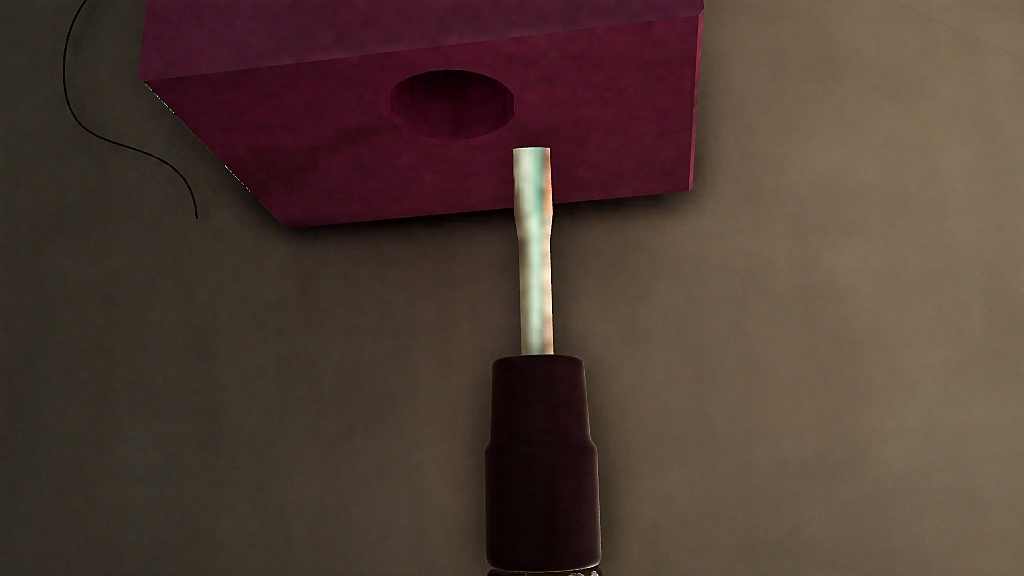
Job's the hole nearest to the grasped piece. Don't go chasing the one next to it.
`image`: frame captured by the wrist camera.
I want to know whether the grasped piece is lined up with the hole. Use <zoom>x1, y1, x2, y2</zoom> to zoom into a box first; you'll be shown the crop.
<zoom>200, 0, 730, 530</zoom>
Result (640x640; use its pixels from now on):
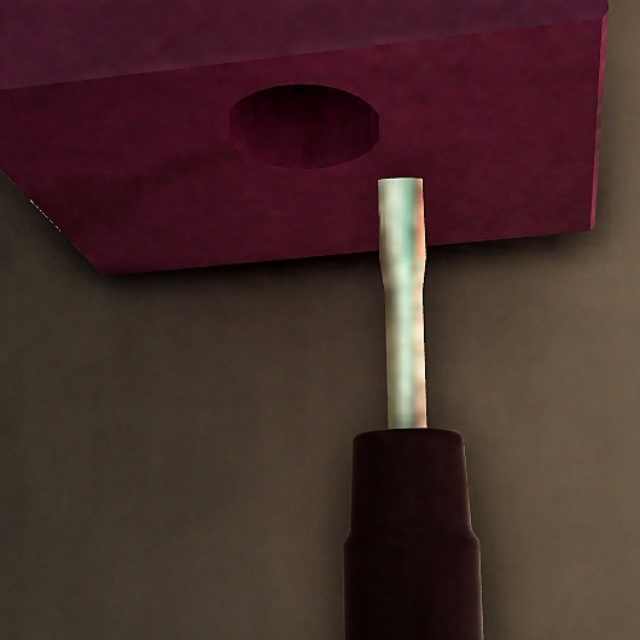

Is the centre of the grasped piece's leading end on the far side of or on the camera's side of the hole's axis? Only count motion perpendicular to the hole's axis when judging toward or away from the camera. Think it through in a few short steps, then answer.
Leading end at [400, 179], hole at [303, 129]
Gap along the axis ≈ 8.6 mm
Pushed straight in, it lands at [396, 94]
Its miss has a component of 33.1 px towards the camera
Scale that way ≈ 6.0 px/mm
Offset = 33.1 / 6.0 = 5.5 mm
Final answer: camera's side

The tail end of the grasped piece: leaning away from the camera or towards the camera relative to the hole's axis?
away
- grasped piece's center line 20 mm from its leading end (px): [406, 408]
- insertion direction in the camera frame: [-0.03, -0.94, 0.35]
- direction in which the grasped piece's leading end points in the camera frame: [-0.02, -0.98, 0.18]
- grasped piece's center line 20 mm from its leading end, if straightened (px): [408, 399]
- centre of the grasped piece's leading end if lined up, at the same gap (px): [303, 210]
